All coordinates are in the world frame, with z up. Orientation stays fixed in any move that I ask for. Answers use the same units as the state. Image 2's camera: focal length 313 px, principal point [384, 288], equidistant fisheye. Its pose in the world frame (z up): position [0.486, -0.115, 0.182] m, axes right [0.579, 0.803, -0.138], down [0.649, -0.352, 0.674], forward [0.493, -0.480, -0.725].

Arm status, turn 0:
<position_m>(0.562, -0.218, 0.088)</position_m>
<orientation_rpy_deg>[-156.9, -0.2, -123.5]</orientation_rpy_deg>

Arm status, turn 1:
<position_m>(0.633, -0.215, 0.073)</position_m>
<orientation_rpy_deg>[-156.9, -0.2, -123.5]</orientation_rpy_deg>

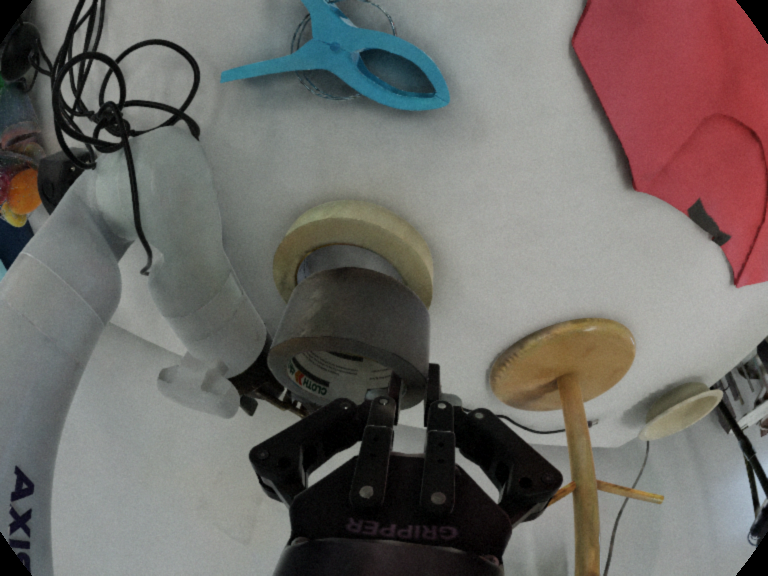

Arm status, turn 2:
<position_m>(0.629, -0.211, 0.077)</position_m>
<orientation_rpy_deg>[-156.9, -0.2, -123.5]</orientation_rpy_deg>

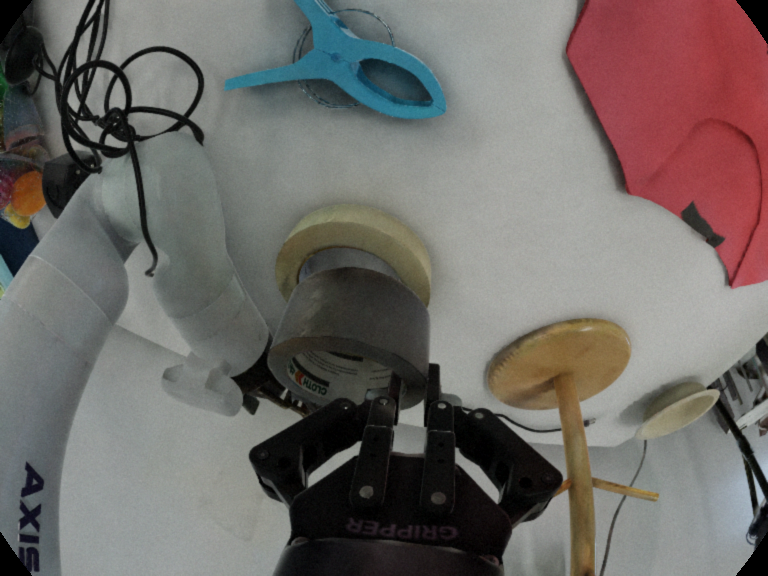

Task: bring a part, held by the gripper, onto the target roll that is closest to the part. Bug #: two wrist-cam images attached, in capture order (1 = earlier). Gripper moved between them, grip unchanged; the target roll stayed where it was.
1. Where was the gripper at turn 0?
(0.562, -0.218, 0.088)
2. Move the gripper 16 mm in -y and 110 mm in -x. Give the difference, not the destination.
(-0.110, -0.016, 0.000)
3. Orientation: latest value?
[-156.9, -0.2, -123.5]
